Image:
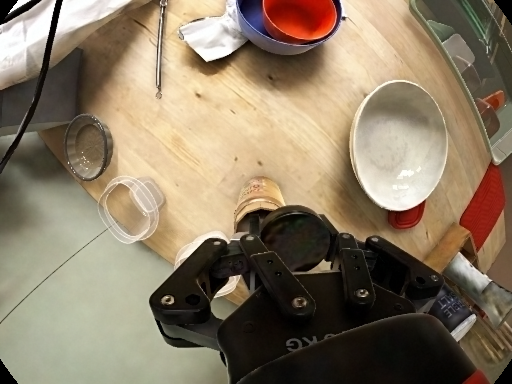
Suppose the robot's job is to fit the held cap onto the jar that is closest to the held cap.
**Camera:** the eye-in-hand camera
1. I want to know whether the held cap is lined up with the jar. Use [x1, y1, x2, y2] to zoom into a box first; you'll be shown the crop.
[170, 150, 360, 340]
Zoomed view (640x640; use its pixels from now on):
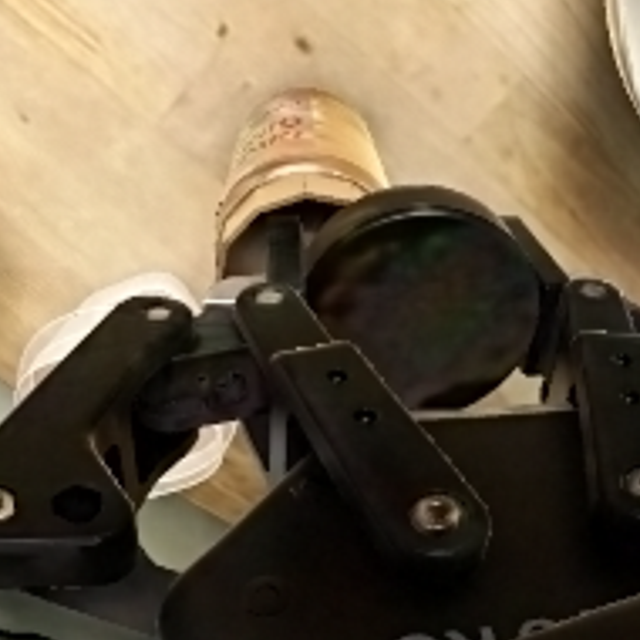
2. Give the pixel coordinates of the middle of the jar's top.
[311, 281]
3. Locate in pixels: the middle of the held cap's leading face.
[411, 289]
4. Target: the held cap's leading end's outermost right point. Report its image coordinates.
[521, 264]
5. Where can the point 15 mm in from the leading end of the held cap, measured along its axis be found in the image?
[423, 327]
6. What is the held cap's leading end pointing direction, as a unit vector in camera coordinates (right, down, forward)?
[0.00, -0.29, 0.96]
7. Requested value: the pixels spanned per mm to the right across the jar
4.6
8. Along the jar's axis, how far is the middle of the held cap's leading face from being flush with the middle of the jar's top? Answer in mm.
8.2 mm
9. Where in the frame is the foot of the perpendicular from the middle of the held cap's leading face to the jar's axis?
[313, 300]
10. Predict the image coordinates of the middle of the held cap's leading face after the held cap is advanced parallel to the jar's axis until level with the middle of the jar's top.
[405, 272]
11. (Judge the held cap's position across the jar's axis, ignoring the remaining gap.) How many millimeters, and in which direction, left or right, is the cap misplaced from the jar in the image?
20.4 mm, right
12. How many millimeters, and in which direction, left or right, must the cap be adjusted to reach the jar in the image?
20.4 mm, left
